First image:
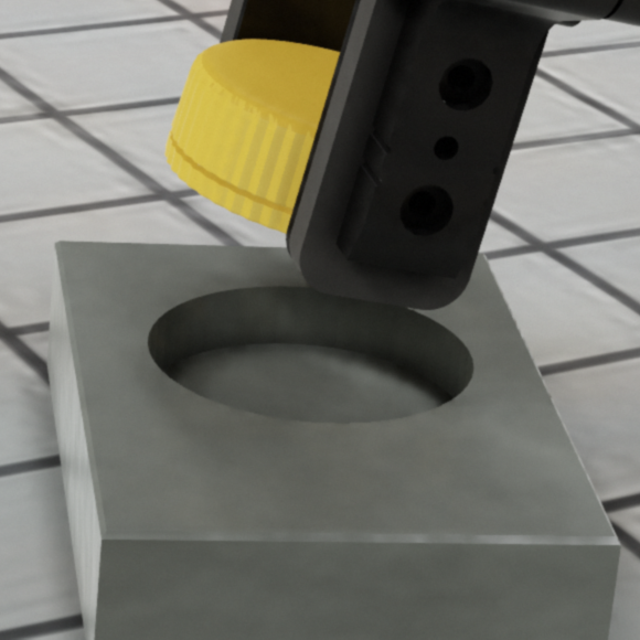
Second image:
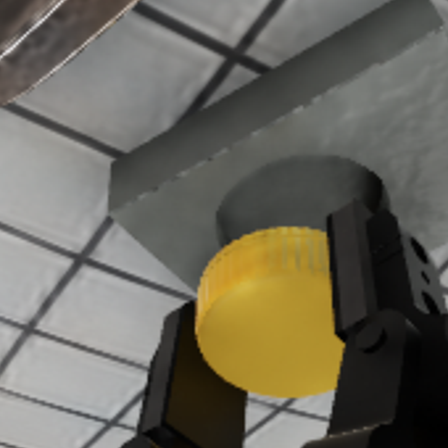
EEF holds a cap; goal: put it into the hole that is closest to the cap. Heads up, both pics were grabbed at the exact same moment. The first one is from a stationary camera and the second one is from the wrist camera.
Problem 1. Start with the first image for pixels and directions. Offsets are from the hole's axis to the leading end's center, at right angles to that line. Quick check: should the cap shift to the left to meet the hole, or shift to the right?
It should shift to the right.
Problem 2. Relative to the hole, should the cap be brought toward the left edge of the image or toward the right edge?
It should be brought toward the right edge.
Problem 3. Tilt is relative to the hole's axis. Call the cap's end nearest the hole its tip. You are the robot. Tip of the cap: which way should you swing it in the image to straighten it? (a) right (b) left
a
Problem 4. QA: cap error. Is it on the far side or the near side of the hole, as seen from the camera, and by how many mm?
Far side, 6.8 mm
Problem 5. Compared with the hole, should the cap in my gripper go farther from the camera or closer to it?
It should go closer to the camera.
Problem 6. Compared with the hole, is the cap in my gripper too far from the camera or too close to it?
It's too far from the camera.
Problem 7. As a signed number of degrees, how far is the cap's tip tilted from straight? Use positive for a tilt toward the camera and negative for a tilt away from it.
+3°
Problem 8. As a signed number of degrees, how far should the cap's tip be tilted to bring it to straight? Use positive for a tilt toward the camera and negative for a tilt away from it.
-3°
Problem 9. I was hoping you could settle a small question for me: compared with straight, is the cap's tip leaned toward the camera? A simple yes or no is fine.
Yes
